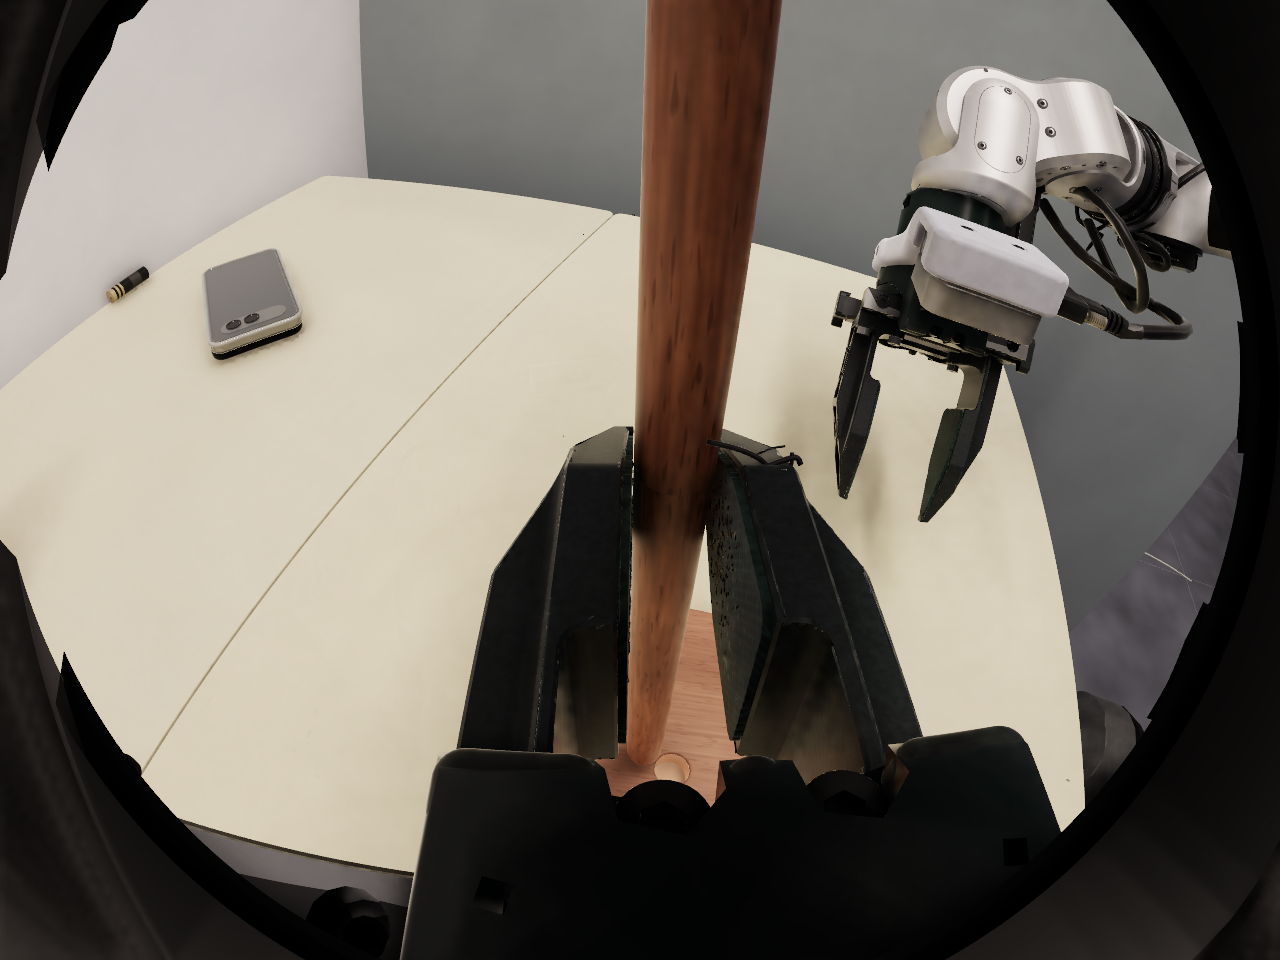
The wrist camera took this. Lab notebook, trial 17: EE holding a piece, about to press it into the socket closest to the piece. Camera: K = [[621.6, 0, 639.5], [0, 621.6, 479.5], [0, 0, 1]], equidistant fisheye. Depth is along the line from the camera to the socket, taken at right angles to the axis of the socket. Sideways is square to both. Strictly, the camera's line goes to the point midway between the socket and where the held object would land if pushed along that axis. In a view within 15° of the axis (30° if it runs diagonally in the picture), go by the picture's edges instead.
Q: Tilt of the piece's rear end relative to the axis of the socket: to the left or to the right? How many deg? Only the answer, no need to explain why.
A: left, 3°
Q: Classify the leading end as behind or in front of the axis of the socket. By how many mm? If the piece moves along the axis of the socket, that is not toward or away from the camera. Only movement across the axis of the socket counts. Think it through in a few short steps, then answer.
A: Leading end at (644, 749), socket at (672, 769)
Gap along the axis ≈ 6.0 mm
Pushed straight in, it lands at (642, 754)
Its miss has a component of 2.6 px away from the viewer
Scale that way ≈ 2.53 px/mm
Offset = 2.6 / 2.53 = 1.0 mm
Answer: behind, 1.0 mm
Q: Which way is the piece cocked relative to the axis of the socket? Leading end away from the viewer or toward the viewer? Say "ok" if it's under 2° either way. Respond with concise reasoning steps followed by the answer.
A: Leading end at (644, 749)
50 mm back along its center line: (649, 703)
If it were straight, that would be at (663, 689)
The difference has a component of 17.1 px toward the viewer
At about 3.13 px/mm, that's 17.1 / 3.13 = 5.5 mm
Its rear end leans asin(5.5 / 50) = 6° that way, so its leading end points away from the viewer
Answer: away
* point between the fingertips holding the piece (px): (666, 438)
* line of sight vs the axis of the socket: 20°
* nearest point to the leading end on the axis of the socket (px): (674, 763)
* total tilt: 7°
